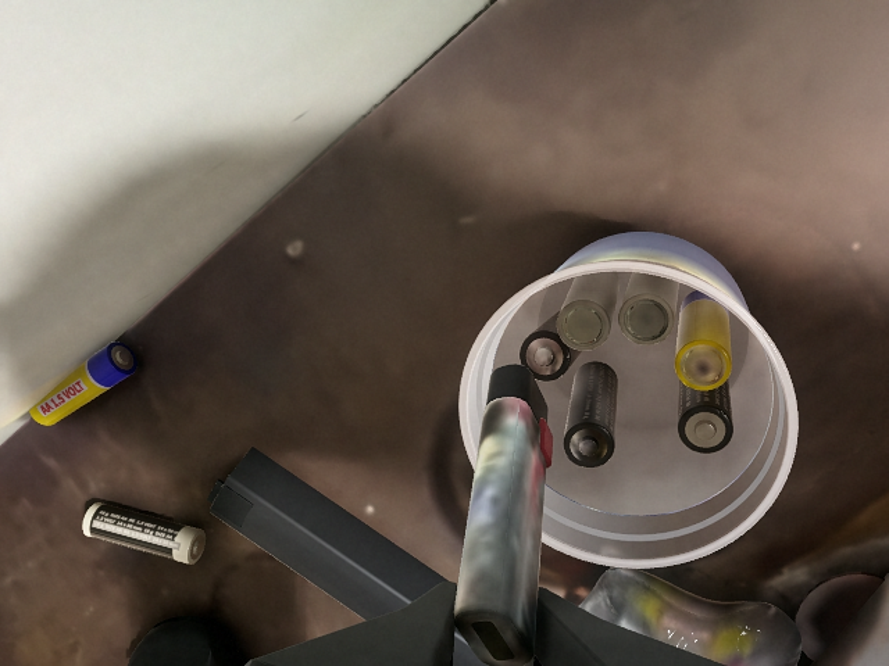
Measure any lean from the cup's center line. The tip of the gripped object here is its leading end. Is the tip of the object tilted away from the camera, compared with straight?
No
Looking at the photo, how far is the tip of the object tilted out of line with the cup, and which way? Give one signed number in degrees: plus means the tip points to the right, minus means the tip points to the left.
-12°
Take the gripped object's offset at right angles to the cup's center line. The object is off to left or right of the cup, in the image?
Left
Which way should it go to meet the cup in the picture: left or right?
Right
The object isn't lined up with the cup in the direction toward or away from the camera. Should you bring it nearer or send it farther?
Farther
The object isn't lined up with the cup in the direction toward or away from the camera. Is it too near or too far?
Too near
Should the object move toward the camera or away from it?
away
